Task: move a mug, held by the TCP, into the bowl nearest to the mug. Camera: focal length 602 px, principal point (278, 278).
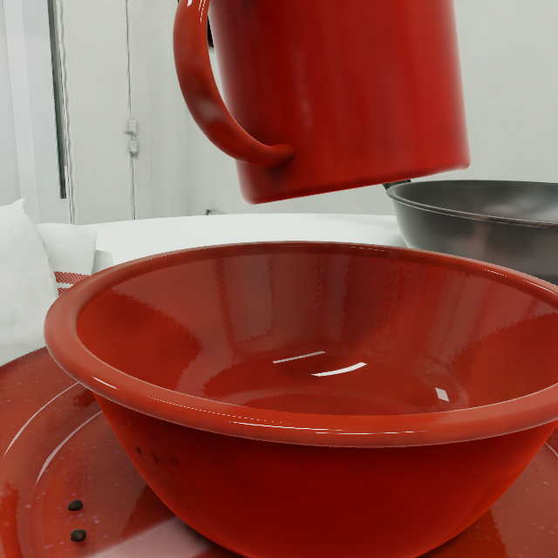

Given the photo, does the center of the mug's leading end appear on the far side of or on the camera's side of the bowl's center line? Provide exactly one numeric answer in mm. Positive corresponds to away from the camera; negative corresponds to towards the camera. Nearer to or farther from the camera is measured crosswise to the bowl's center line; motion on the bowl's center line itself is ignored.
34.2

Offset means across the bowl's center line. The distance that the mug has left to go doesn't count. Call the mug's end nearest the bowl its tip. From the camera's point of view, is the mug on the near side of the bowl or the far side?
The far side.

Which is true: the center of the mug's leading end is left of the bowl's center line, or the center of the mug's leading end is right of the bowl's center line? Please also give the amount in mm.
right, 8.0 mm

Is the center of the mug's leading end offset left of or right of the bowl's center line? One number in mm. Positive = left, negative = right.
-8.0

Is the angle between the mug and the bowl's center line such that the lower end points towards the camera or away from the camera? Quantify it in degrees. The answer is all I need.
towards, 7 degrees

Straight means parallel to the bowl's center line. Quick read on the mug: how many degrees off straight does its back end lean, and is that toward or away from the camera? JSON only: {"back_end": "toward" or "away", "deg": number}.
{"back_end": "away", "deg": 7}

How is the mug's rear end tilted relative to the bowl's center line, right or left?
left

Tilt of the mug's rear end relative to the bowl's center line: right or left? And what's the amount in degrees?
left, 12 degrees
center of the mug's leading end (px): (354, 188)
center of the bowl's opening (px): (324, 298)
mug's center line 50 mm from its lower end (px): (333, 42)
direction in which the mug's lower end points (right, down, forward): [0.16, 0.98, 0.13]
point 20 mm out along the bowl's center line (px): (327, 235)
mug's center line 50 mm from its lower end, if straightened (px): (364, 36)
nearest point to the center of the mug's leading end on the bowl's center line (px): (329, 201)
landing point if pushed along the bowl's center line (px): (349, 271)
